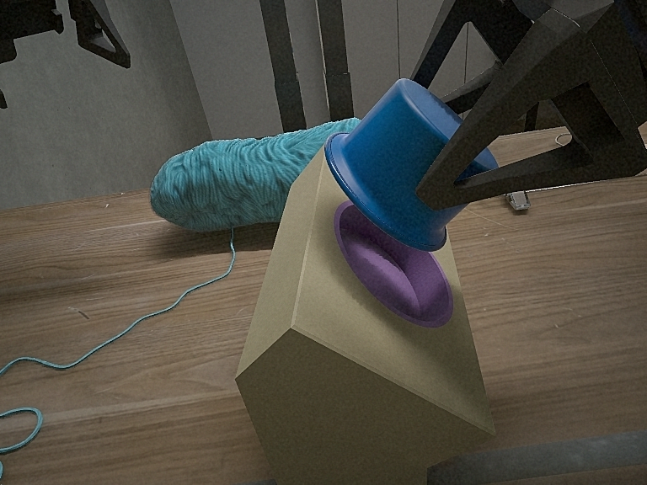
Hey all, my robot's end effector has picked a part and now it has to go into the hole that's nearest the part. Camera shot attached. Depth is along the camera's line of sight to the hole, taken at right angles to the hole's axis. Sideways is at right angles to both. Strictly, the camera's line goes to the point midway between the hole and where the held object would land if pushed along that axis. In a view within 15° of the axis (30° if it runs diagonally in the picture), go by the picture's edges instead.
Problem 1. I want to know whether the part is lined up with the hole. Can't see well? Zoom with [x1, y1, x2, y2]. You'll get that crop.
[180, 60, 540, 420]
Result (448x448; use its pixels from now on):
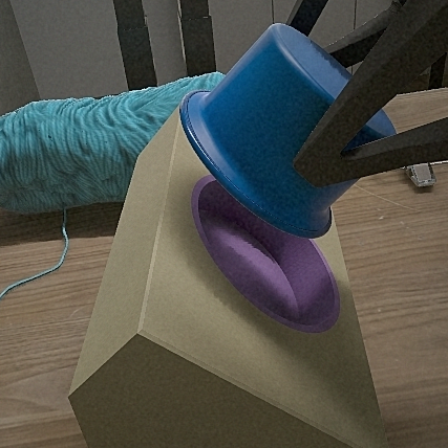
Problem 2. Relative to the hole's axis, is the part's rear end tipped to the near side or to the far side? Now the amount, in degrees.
far side, 1°
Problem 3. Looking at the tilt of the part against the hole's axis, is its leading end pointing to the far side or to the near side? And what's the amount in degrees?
near side, 1°
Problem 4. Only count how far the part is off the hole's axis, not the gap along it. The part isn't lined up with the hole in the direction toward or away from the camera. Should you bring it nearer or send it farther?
Farther
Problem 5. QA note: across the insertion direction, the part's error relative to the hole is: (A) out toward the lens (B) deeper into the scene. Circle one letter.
A
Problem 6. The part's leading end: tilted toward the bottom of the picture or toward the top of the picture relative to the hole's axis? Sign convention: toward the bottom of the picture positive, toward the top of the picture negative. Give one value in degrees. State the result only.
0
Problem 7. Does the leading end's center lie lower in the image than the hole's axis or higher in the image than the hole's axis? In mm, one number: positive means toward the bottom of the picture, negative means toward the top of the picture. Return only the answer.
-31.0
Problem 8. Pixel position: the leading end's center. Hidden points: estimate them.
(256, 162)
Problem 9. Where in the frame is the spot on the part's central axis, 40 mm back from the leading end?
(326, 91)
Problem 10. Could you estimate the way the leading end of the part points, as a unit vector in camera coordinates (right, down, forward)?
[-0.59, 0.61, 0.53]
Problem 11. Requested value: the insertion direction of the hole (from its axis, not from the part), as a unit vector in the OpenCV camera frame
[-0.58, 0.61, 0.54]
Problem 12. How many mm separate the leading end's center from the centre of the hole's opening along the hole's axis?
29.8 mm
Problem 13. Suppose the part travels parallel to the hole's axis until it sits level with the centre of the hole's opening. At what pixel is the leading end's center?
(213, 206)
